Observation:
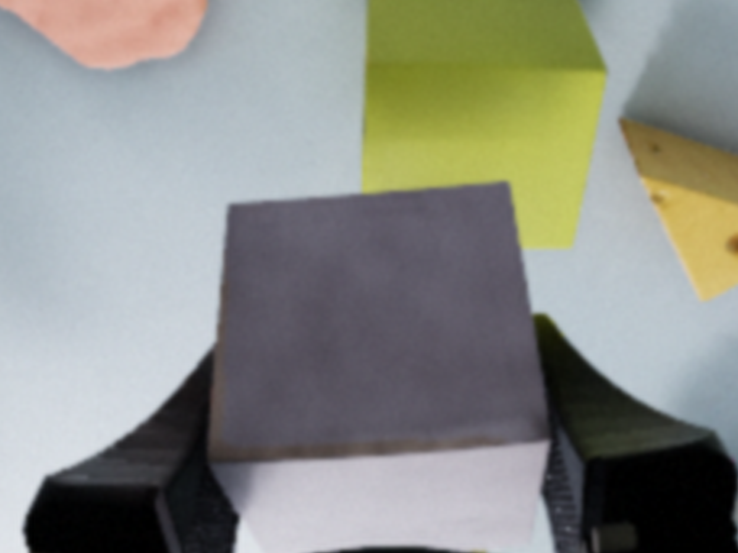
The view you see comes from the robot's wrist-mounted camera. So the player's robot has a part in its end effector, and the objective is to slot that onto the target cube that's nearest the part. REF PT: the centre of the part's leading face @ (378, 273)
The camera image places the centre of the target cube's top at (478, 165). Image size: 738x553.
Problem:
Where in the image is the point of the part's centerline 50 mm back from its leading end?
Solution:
(387, 470)
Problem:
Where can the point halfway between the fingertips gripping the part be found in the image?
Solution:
(384, 372)
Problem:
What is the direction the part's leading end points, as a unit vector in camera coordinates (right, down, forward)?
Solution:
[-0.02, -0.67, 0.74]
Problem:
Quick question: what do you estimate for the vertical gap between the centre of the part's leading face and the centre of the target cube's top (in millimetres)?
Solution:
33.0 mm
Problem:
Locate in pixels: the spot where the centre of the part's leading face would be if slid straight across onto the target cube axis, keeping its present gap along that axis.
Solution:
(492, 251)
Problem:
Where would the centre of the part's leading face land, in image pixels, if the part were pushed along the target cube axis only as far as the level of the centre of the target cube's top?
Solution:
(378, 186)
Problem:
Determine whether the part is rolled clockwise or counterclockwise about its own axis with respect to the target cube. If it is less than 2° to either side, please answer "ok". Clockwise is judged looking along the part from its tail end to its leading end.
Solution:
counterclockwise
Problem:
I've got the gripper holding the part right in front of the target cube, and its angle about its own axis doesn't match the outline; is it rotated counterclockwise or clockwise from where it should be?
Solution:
It's rotated 6.7° counterclockwise from where it should be.
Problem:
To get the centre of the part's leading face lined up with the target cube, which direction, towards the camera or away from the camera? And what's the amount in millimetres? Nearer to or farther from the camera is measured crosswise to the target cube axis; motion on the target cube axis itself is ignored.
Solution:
towards, 4.0 mm
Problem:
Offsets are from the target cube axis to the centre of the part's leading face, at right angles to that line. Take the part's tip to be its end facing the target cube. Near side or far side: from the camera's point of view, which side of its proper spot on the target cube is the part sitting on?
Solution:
Far side
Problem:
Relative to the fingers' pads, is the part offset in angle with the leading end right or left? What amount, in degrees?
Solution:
right, 0.3°
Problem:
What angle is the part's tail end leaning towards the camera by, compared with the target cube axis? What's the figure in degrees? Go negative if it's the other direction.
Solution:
-11.3
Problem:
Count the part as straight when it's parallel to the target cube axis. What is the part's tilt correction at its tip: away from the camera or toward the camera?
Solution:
The tip needs 11.3° away from the camera.
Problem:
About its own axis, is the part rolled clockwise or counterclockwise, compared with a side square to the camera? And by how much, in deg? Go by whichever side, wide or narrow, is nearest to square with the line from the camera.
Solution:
counterclockwise, 3.1°
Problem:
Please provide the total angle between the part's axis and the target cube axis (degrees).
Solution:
11.4°
